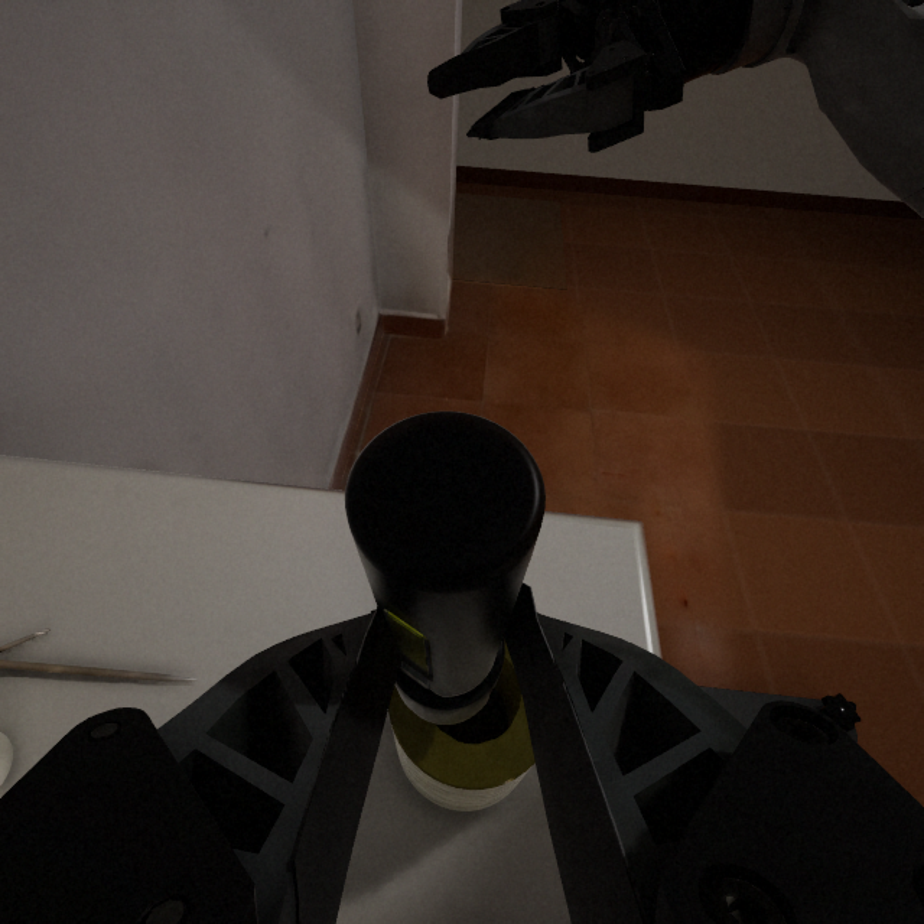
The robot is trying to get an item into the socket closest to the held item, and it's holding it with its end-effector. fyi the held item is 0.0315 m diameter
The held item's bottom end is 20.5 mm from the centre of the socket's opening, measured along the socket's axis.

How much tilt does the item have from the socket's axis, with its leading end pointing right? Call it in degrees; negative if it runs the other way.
0.2
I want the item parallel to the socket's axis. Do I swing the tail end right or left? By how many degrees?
0.2 degrees right
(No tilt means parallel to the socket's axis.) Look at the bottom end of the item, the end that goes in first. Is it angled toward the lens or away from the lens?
away
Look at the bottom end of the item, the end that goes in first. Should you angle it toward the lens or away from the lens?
toward
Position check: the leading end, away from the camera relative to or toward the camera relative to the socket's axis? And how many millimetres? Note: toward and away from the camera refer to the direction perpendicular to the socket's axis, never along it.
1.5 mm toward
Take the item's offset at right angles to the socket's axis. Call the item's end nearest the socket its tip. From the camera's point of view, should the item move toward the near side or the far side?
Toward the far side.
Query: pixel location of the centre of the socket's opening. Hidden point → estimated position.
[473, 690]
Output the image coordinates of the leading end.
[446, 672]
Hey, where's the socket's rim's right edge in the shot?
[520, 698]
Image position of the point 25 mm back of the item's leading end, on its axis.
[446, 654]
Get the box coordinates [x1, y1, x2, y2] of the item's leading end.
[398, 623, 493, 725]
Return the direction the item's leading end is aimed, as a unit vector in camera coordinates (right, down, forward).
[-0.02, 0.53, 0.85]
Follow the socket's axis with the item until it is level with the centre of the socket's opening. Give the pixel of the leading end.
[444, 691]
